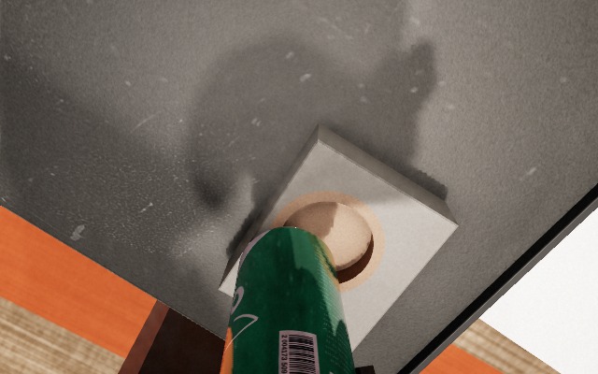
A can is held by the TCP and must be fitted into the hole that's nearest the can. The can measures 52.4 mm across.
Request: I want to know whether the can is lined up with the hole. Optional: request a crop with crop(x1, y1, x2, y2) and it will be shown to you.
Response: crop(160, 124, 410, 374)
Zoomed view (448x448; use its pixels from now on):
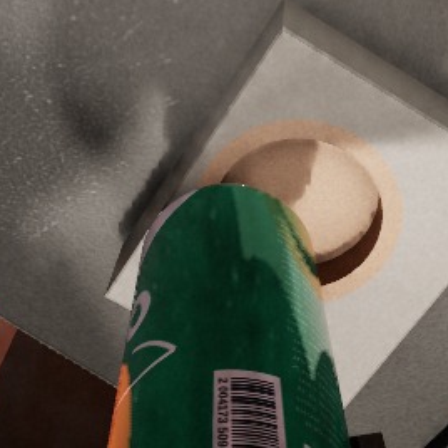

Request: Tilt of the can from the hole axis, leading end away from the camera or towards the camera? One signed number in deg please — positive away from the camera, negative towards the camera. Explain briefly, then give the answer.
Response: Leading end at (227, 249)
50 mm back along its center line: (228, 346)
If it were straight, that would be at (214, 350)
The difference has a component of 4.0 px towards the camera
At about 3.22 px/mm, that's 4.0 / 3.22 = 1.2 mm
Its tail end leans asin(1.2 / 50) = 1° that way, so its leading end points away from the camera
Final answer: +1

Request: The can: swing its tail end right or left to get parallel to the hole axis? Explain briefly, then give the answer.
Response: Leading end at (227, 249)
50 mm back along its center line: (228, 346)
If it were straight, that would be at (214, 350)
The difference has a component of 13.7 px right
At about 3.87 px/mm, that's 13.7 / 3.87 = 3.5 mm
Its tail end leans asin(3.5 / 50) = 4° that way, so its leading end points left
Final answer: Left

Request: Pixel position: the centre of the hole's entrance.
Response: (297, 216)

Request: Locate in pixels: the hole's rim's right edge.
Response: (382, 222)

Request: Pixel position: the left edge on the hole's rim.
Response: (212, 210)

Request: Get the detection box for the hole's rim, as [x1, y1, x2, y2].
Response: [212, 138, 382, 289]

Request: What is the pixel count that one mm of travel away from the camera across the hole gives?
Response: 2.7

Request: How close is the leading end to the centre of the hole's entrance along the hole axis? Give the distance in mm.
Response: 22.3 mm

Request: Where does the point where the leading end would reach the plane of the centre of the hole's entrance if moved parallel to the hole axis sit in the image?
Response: (232, 215)

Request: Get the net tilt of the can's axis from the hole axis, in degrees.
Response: 4
